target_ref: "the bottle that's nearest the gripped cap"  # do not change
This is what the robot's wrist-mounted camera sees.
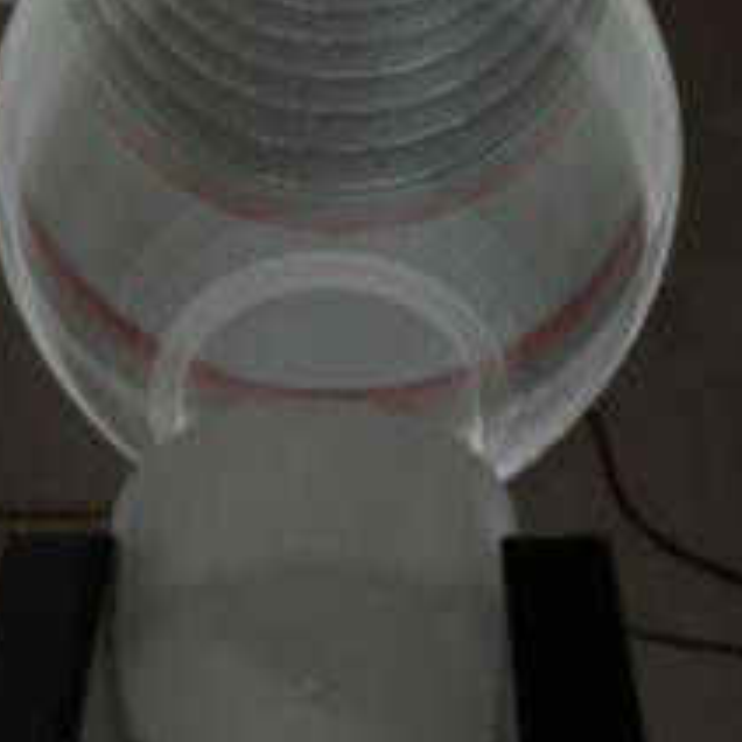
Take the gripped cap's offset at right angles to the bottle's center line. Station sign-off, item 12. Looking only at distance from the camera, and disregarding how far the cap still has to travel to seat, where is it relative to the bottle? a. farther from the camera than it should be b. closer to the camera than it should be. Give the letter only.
b
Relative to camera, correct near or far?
Far
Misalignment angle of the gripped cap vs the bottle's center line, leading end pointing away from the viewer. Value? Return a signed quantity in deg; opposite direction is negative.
-7
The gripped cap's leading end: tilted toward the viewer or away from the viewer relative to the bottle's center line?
Toward
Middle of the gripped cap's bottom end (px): [315, 544]
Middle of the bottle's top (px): [329, 414]
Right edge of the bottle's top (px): [510, 420]
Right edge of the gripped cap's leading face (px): [517, 548]
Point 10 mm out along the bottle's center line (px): [327, 495]
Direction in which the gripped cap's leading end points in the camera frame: [-0.01, -0.77, 0.64]
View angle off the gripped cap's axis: 48°
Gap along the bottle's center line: 23.7 mm
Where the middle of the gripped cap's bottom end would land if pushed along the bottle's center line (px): [321, 340]
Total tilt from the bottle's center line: 7°
